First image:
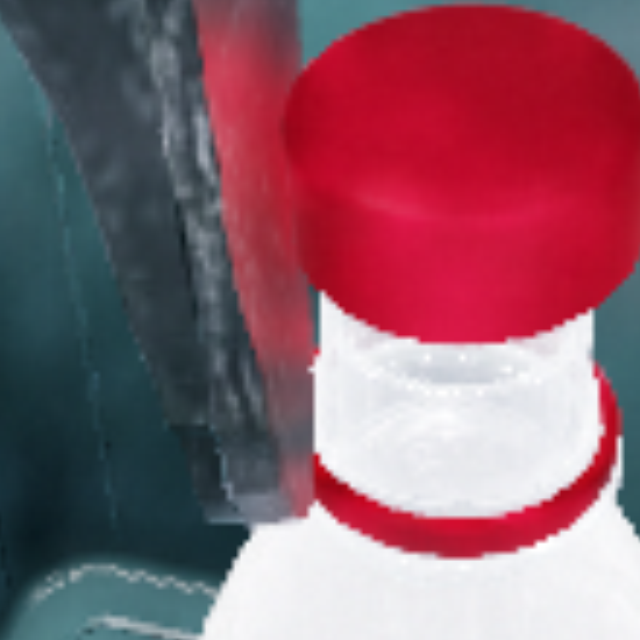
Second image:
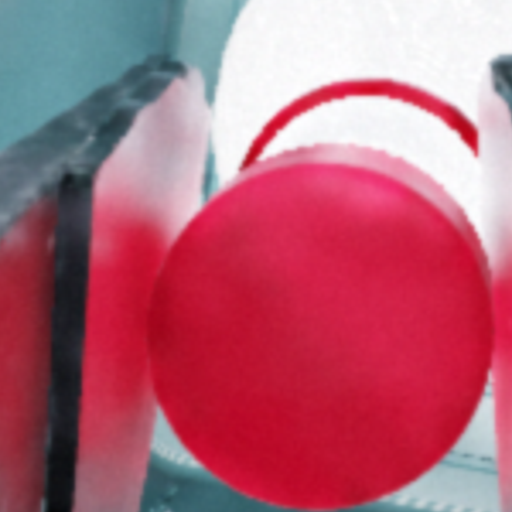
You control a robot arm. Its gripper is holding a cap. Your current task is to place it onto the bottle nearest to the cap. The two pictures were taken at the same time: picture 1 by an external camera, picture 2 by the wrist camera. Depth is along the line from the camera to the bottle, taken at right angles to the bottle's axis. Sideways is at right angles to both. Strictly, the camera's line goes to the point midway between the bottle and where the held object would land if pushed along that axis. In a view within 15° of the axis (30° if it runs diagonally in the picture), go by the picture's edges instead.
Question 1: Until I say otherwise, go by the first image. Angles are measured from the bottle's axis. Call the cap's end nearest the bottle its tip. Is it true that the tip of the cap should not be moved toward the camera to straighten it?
No
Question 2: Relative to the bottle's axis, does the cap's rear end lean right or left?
Left
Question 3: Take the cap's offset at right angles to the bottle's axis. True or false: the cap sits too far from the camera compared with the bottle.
True
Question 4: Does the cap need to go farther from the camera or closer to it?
Closer to the camera, by 3 mm.
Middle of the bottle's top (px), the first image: (455,302)
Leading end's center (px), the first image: (467,217)
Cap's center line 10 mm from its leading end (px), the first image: (463,130)
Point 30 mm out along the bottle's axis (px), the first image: (462,12)
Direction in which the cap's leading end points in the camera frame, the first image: [0.08, 0.81, 0.59]
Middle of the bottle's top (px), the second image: (352,254)
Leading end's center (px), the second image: (332,303)
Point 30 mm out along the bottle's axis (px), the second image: (300,367)
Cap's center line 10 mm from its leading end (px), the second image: (322,330)
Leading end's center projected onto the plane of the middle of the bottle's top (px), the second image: (344,277)
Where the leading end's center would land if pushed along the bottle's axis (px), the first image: (465,285)
